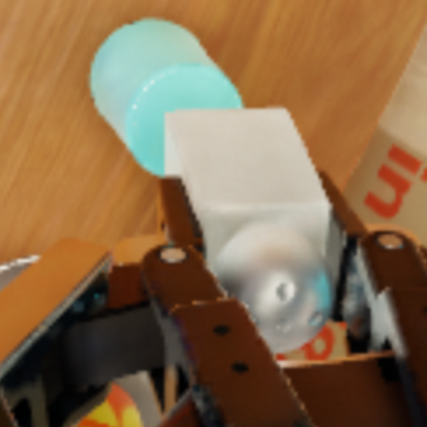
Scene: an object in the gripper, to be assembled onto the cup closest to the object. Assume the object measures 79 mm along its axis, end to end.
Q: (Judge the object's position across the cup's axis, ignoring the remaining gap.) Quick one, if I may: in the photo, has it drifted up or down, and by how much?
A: Down, 6 mm
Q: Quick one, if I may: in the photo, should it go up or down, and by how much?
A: Up, 6 mm
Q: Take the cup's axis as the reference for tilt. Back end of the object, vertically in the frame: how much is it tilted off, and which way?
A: 3°, down
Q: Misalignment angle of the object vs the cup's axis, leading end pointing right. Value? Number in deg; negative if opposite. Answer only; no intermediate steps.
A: 7
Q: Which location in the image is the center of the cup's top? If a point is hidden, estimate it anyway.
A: [187, 124]
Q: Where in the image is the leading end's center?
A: [225, 165]
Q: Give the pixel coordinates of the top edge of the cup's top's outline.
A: [189, 64]
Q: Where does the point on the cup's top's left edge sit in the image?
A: [126, 126]
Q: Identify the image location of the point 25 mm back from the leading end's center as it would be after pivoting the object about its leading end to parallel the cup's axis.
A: [251, 198]
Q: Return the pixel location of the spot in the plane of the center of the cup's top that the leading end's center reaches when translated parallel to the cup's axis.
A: [206, 142]
